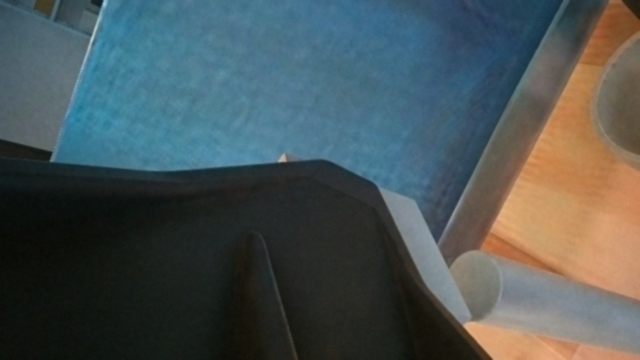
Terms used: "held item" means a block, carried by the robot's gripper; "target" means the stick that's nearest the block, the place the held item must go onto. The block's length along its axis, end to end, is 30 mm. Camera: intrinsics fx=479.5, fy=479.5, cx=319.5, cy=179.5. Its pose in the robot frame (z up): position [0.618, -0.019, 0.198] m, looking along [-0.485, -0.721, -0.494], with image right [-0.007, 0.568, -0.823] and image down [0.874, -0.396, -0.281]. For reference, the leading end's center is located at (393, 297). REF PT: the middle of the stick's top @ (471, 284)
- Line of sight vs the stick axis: 40°
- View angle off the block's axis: 50°
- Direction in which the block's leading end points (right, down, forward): [0.83, 0.29, 0.47]
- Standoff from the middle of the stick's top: 18.1 mm
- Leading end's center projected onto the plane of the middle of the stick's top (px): (457, 311)
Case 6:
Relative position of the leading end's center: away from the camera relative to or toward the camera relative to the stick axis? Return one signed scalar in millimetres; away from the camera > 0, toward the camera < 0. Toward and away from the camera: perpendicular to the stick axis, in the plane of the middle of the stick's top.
2.4
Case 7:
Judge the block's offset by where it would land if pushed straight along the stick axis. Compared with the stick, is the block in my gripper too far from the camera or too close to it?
It's too far from the camera.
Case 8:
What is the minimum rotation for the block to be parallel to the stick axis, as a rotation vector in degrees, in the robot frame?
[-1, 1, 0]
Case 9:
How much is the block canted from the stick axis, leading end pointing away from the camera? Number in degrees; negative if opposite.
-1
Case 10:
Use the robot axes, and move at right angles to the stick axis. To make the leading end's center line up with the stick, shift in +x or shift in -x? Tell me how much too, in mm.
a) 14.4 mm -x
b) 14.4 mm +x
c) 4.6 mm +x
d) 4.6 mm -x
d
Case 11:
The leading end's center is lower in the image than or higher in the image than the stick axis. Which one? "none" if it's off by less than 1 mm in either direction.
Lower
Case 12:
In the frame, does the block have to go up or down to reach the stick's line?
It has to go up in the frame.
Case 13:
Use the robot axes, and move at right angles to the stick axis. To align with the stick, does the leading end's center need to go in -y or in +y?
+y
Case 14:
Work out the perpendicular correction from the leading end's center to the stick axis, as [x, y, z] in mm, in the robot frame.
[-4.6, 4.5, 0.0]
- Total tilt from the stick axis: 2°
